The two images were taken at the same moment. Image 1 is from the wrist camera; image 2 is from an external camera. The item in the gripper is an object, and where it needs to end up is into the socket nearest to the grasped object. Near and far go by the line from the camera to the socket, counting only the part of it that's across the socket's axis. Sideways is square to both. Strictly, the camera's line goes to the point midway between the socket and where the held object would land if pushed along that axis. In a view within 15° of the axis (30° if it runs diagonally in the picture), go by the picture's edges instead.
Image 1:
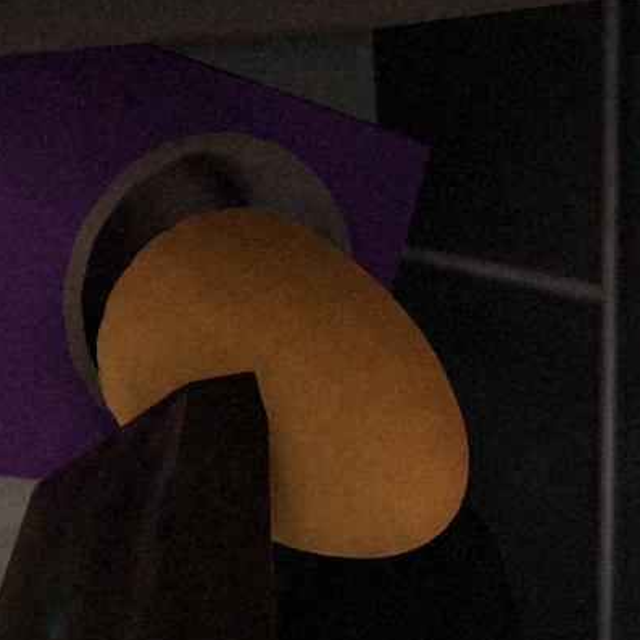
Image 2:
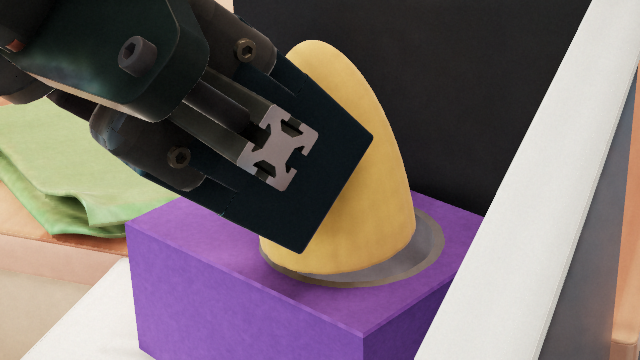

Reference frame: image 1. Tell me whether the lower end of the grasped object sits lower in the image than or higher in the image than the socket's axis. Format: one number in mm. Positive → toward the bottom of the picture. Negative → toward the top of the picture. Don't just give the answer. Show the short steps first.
Leading end at (227, 340), socket at (219, 295)
Gap along the axis ≈ 3.8 mm
Pushed straight in, it lands at (213, 333)
Its miss has a component of 37.1 px toward the bottom of the picture
Scale that way ≈ 8.11 px/mm
Offset = 37.1 / 8.11 = 4.6 mm
So: 4.6
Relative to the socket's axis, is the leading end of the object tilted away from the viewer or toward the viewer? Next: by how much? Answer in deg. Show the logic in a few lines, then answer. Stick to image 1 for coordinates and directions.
If it were straight, the object would be seen about 30° from end-on
It's seen about 30° from end-on
Its back end leans 30 - 30 = 0°
So: 0°
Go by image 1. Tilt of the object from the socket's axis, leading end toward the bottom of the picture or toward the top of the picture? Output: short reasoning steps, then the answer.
Leading end at (227, 340)
30 mm back along its center line: (354, 442)
If it were straight, that would be at (374, 413)
The difference has a component of 34.5 px toward the bottom of the picture
At about 10.98 px/mm, that's 34.5 / 10.98 = 3.1 mm
Its back end leans asin(3.1 / 30) = 6° that way, so its leading end points toward the top of the picture
So: Up
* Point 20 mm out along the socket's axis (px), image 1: (304, 329)
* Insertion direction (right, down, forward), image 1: [-0.42, -0.19, 0.89]
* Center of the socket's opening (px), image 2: (351, 238)
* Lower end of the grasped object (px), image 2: (337, 232)
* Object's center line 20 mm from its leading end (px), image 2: (326, 147)
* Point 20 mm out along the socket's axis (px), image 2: (349, 153)
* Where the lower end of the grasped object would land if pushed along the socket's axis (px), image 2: (338, 247)
